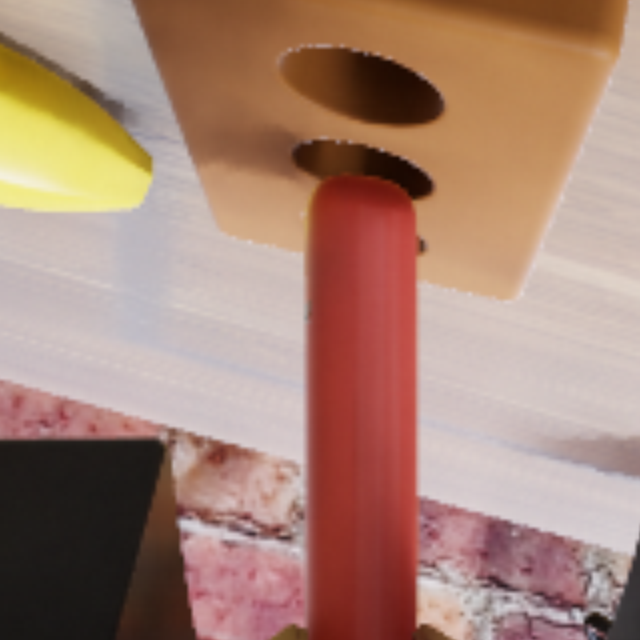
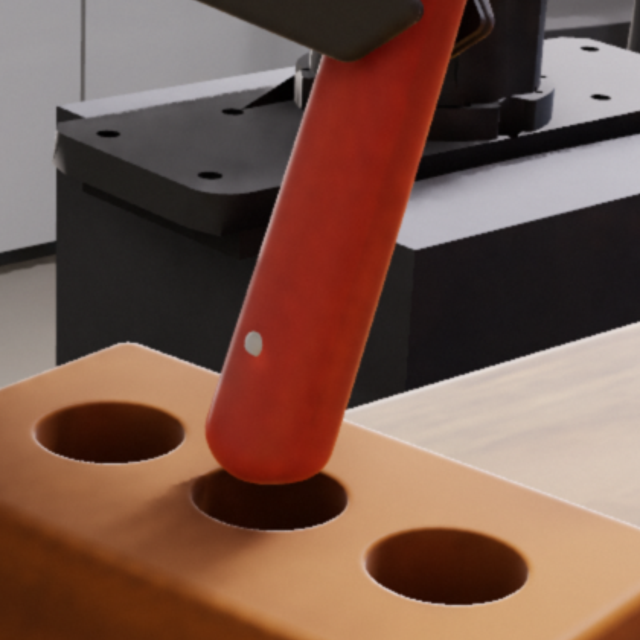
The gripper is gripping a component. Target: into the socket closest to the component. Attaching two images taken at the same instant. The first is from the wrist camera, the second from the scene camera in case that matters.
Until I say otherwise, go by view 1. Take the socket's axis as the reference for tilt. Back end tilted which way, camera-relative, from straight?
Away from the camera.
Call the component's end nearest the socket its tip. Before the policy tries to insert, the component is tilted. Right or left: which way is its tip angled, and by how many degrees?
Left, 10.1 degrees
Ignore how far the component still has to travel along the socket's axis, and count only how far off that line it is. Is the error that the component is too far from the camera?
No
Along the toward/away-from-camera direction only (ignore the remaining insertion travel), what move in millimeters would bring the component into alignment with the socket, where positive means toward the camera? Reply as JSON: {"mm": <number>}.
{"mm": -2}
